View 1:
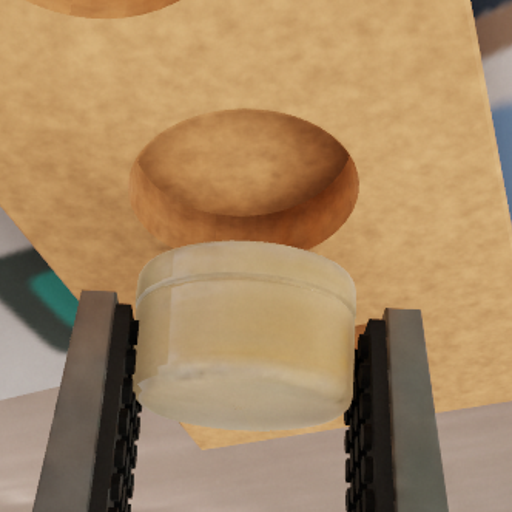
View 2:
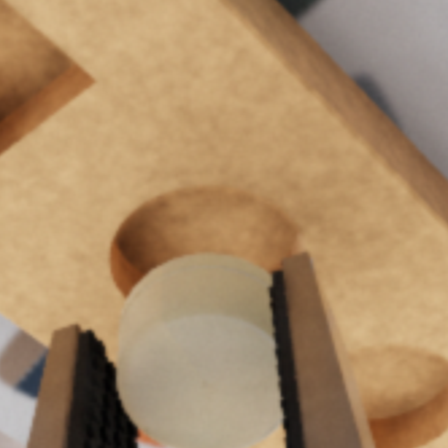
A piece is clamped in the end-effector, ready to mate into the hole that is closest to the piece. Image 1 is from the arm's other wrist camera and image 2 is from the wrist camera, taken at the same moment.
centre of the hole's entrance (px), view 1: (243, 193)
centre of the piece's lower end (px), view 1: (246, 284)
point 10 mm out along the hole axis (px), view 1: (244, 245)
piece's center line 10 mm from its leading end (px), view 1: (243, 354)
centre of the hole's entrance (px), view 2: (207, 260)
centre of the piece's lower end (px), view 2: (208, 329)
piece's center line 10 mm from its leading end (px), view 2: (208, 361)
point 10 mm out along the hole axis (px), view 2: (209, 300)
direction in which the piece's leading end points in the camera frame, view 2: [0.00, -0.49, 0.87]
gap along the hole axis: 1.7 cm
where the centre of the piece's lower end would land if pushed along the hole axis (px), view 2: (206, 261)
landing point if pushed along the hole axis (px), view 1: (244, 193)

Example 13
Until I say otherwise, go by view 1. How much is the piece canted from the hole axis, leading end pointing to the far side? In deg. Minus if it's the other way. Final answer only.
-14

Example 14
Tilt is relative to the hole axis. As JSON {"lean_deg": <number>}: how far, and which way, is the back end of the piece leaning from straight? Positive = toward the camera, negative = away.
{"lean_deg": -14}

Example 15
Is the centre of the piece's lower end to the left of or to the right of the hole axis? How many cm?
0.0 cm

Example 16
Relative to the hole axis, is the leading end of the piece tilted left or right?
right
